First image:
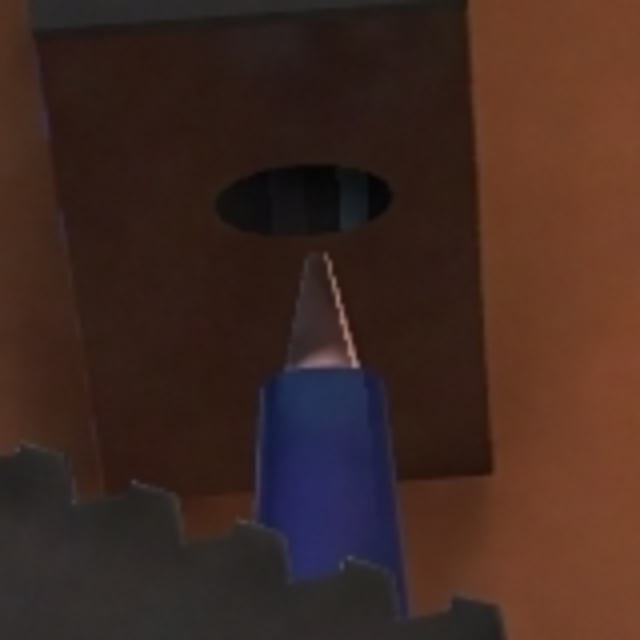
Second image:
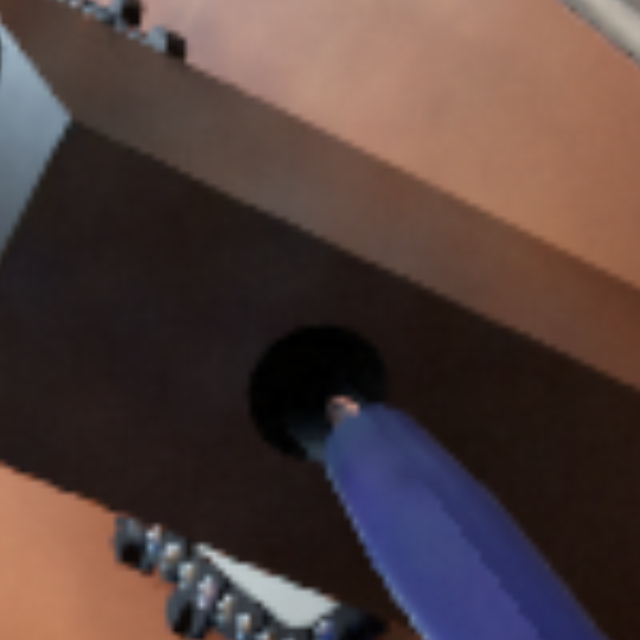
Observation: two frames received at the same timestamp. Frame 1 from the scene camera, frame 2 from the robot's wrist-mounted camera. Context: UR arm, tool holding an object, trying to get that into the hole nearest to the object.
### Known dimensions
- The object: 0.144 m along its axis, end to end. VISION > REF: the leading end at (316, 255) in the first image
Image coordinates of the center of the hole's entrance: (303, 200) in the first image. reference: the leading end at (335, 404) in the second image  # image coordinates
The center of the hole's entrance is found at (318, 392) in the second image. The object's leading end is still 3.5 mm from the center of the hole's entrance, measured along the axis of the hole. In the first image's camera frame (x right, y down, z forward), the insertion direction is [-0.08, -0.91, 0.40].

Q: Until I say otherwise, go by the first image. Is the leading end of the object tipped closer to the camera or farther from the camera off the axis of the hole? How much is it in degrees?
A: 3.8° closer
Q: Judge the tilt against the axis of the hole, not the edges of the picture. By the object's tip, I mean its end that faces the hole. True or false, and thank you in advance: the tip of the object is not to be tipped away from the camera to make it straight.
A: False
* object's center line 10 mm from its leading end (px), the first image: (325, 417)
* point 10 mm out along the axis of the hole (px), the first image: (314, 358)
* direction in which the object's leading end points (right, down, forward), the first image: [-0.06, -0.94, 0.34]
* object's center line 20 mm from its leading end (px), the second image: (434, 525)
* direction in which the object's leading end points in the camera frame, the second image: [-0.40, -0.50, 0.77]
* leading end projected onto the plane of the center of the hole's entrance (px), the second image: (321, 386)
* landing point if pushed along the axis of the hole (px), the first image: (313, 200)
